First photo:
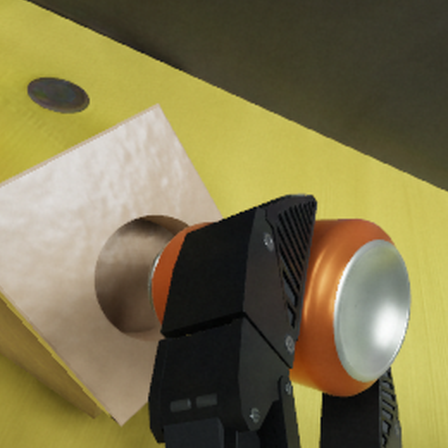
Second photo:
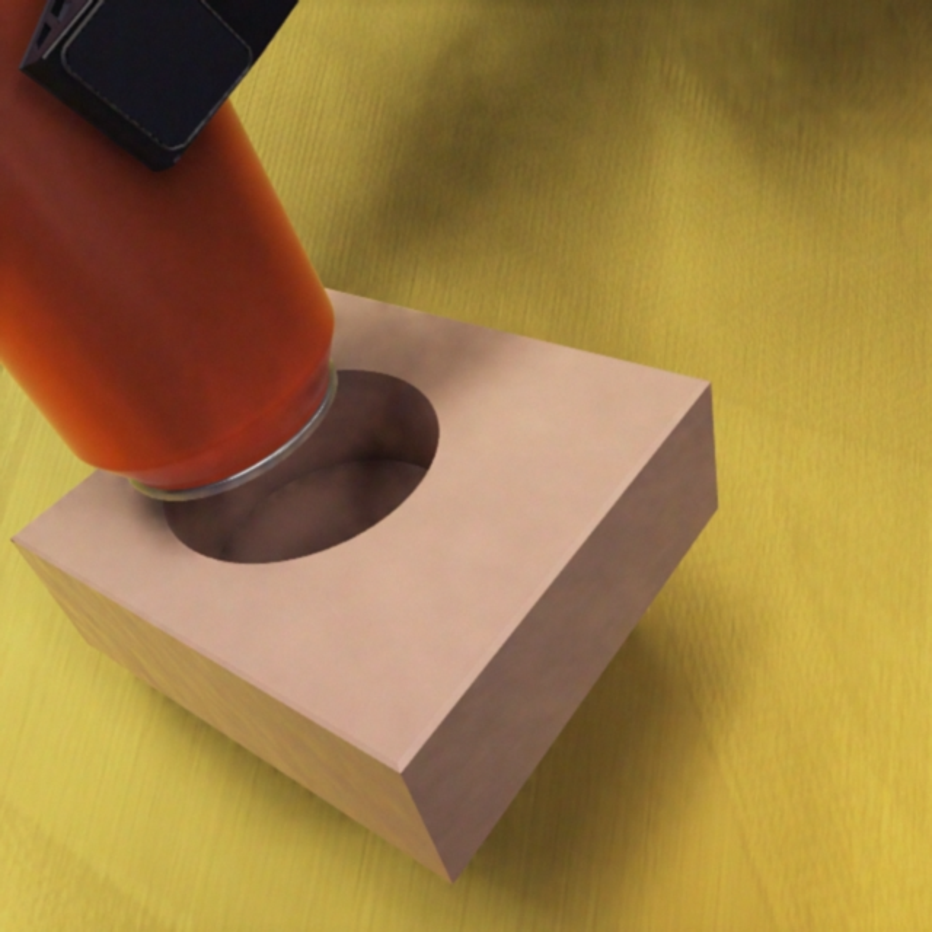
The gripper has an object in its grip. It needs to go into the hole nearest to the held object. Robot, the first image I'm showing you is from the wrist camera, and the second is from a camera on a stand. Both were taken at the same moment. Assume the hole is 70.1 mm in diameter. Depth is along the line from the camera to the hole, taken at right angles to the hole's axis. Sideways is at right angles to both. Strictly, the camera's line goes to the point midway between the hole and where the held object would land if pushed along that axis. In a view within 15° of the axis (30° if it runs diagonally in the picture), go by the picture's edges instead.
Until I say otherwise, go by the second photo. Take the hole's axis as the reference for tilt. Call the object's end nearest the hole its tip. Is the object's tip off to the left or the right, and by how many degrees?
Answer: The right, 6°
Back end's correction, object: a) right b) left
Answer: a
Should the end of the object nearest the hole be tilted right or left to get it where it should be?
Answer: left
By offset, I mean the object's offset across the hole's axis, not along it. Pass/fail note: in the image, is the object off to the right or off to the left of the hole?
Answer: Off to the left
